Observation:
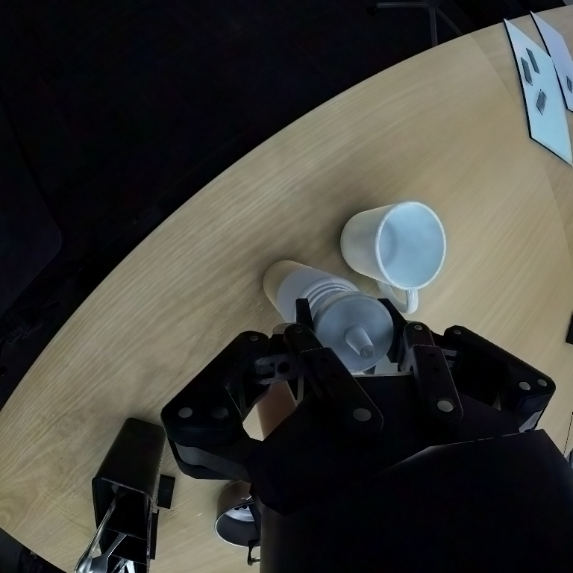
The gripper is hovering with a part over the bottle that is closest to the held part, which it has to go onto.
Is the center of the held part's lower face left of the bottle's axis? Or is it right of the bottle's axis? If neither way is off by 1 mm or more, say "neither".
Left
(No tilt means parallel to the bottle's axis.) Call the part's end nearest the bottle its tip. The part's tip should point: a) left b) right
a
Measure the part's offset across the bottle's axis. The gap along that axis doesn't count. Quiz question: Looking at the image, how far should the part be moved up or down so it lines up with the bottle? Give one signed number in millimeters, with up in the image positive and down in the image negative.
-1.9 mm
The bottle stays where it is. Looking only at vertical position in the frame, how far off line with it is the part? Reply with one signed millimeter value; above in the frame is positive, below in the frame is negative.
+1.9 mm
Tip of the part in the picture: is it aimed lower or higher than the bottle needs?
lower
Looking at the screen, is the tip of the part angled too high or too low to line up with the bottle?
Too low
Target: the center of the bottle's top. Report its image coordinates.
(339, 322)
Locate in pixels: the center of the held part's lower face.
(350, 329)
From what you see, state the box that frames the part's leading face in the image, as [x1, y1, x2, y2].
[311, 290, 387, 366]
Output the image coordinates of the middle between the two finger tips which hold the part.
(341, 312)
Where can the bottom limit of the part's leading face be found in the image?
(348, 366)
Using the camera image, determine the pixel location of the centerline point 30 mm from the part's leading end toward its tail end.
(365, 349)
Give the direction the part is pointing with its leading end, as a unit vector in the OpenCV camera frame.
[0.00, -0.12, 0.99]
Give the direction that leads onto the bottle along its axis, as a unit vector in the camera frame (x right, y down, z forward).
[-0.21, -0.16, 0.96]
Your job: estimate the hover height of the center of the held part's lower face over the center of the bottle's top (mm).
19.9 mm
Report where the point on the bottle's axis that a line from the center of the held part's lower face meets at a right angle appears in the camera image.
(353, 333)
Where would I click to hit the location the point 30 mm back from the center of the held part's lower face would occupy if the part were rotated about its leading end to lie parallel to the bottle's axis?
(379, 350)
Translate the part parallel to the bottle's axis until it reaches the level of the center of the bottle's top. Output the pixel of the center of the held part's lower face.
(336, 319)
